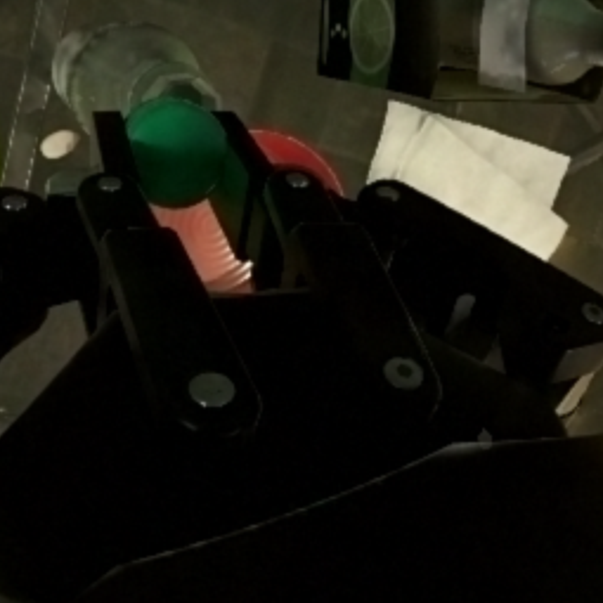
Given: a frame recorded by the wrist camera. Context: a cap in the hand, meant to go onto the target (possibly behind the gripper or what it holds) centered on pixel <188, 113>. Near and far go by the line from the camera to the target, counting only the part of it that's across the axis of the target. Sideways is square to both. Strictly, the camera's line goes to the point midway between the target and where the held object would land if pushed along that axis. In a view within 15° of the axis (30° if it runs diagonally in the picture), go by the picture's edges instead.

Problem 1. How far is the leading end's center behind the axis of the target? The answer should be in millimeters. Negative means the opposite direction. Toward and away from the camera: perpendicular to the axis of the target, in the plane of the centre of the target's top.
-4
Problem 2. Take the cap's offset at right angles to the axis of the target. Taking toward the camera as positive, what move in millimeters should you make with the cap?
-4 mm
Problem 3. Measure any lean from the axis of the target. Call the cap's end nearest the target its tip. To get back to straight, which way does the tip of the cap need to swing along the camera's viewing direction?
Toward the camera
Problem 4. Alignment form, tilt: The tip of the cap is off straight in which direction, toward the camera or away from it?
The tip is off straight by 4.1° away from the camera.
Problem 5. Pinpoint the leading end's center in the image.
[165, 146]
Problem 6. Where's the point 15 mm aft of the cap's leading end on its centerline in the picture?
[177, 156]
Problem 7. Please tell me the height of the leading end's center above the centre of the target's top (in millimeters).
10 mm
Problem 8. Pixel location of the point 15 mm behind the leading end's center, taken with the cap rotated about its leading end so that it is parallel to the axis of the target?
[181, 158]
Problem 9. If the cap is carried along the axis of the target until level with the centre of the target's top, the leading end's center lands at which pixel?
[156, 139]
